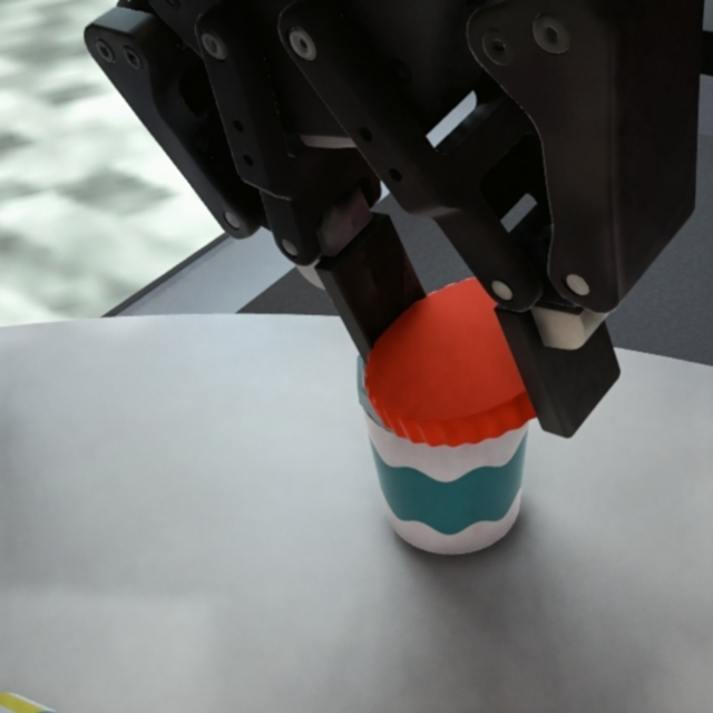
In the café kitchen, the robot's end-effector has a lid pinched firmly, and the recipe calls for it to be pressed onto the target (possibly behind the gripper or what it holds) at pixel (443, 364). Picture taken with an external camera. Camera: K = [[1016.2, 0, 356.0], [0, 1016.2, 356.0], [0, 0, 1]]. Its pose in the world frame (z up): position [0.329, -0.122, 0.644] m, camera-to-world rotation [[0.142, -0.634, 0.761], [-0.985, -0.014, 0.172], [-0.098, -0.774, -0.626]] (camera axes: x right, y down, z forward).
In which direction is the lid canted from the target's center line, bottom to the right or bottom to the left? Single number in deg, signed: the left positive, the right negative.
-17

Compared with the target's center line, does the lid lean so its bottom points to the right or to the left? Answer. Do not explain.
Right

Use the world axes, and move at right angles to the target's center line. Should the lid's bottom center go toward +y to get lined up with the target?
Yes

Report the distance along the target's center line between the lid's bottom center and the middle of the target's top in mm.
12.3 mm

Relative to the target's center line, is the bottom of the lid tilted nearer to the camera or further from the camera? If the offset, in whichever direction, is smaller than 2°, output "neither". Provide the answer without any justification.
neither

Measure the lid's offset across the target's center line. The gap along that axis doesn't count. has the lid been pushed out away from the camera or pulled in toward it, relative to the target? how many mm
pulled in toward the camera, 16.4 mm

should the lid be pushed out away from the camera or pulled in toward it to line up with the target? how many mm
pushed out away from the camera, 16.4 mm

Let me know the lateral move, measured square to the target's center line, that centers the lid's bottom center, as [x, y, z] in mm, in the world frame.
[15.5, 9.5, 0.0]

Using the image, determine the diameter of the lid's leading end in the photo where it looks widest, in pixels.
223 px

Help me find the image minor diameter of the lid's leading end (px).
138 px

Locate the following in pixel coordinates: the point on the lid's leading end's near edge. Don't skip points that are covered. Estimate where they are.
[482, 444]

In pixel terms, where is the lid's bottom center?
[477, 367]

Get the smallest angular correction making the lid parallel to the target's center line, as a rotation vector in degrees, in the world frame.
[17, 1, 0]

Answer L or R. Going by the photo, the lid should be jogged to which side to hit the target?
L

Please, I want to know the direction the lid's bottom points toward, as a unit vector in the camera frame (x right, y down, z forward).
[0.38, 0.73, 0.57]
